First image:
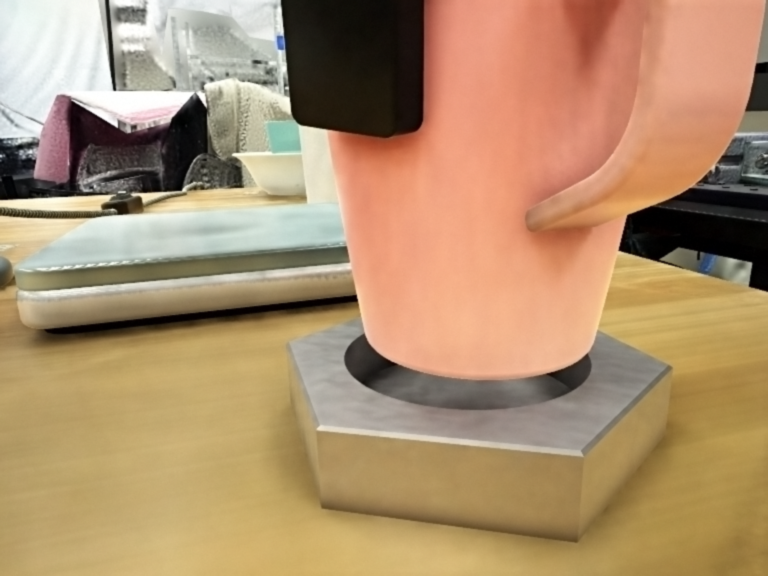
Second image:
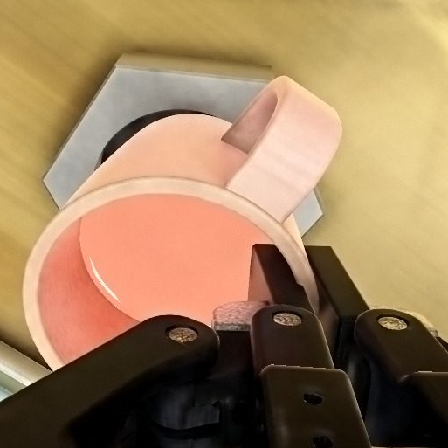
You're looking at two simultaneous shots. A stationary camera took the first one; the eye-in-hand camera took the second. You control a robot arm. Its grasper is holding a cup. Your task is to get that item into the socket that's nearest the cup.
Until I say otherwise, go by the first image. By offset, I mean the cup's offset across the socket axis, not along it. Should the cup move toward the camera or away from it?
away
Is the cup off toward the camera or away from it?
toward
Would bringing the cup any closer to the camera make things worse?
Yes
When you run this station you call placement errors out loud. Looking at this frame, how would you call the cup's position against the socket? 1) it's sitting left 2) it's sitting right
2
